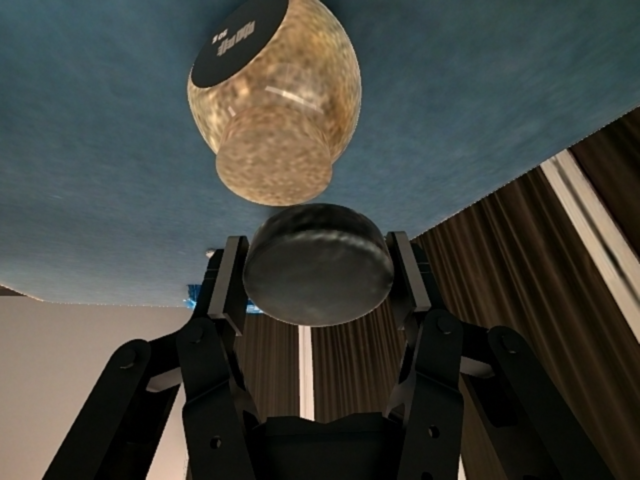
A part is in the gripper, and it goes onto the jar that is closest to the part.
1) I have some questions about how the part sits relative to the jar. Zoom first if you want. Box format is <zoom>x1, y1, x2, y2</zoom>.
<zoom>160, 80, 430, 350</zoom>
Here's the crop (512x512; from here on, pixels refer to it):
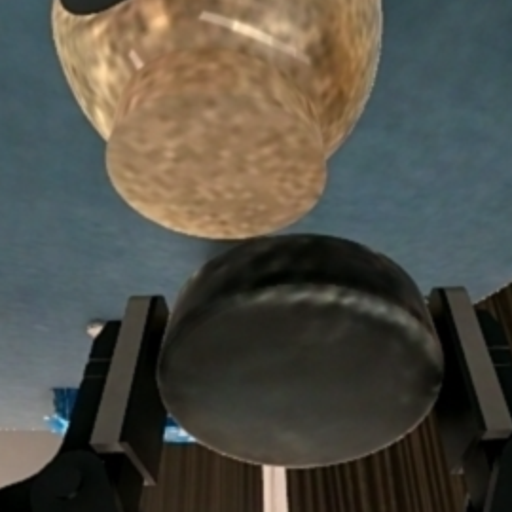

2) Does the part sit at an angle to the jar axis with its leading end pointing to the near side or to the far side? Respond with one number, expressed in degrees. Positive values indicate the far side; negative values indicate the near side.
23.7

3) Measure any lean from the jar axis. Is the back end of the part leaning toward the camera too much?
Yes

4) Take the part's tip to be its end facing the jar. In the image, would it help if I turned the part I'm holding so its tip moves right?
No

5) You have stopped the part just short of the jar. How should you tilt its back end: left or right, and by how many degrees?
Right, 2.4°

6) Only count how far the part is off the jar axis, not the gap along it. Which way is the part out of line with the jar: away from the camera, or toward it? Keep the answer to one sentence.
It is out of line away from the camera.

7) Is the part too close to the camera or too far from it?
Too far
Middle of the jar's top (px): (220, 179)
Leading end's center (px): (299, 342)
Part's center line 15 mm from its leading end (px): (301, 389)
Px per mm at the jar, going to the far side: 2.7
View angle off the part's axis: 45.4°
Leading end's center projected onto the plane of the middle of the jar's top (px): (293, 216)
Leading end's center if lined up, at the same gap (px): (216, 318)
